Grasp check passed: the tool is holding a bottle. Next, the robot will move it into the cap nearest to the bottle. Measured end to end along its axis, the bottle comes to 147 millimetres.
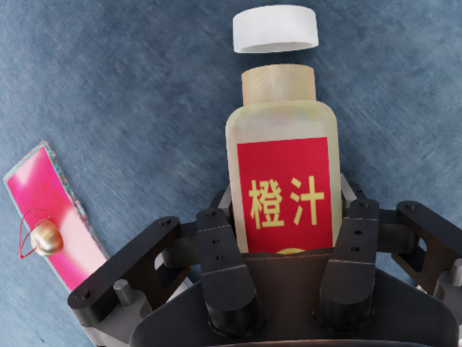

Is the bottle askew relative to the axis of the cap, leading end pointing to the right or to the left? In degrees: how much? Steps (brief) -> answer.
Leading end at [277, 73]
50 mm back along its center line: [285, 175]
If it were straight, that would be at [285, 171]
The difference has a component of 0.5 px to the left
At about 1.99 px/mm, that's 0.5 / 1.99 = 0.3 mm
Its tail end leans asin(0.3 / 50) = 0° that way
Answer: 0°
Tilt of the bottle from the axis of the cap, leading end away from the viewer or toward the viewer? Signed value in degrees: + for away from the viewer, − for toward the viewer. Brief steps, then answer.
Leading end at [277, 73]
50 mm back along its center line: [285, 175]
If it were straight, that would be at [285, 171]
The difference has a component of 5.9 px toward the viewer
At about 0.62 px/mm, that's 5.9 / 0.62 = 9.5 mm
Its tail end leans asin(9.5 / 50) = 11° that way, so its leading end points away from the viewer
Answer: 11
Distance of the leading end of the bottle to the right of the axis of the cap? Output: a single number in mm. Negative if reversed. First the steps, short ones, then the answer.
Leading end at [277, 73], cap at [276, 47]
Gap along the axis ≈ 12.1 mm
Pushed straight in, it lands at [275, 48]
Its miss has a component of 0.5 px to the left
Scale that way ≈ 2.11 px/mm
Offset = 0.5 / 2.11 = 0.2 mm
Answer: -0.2
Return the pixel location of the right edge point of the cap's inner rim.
[314, 45]
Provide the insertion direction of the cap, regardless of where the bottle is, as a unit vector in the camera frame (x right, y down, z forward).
[-0.07, -0.95, -0.31]
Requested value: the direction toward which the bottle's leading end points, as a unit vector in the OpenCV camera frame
[-0.07, -0.99, -0.12]
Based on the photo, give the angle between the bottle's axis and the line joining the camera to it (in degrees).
77°
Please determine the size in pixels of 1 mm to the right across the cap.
2.1
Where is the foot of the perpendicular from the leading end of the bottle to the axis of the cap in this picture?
[278, 72]
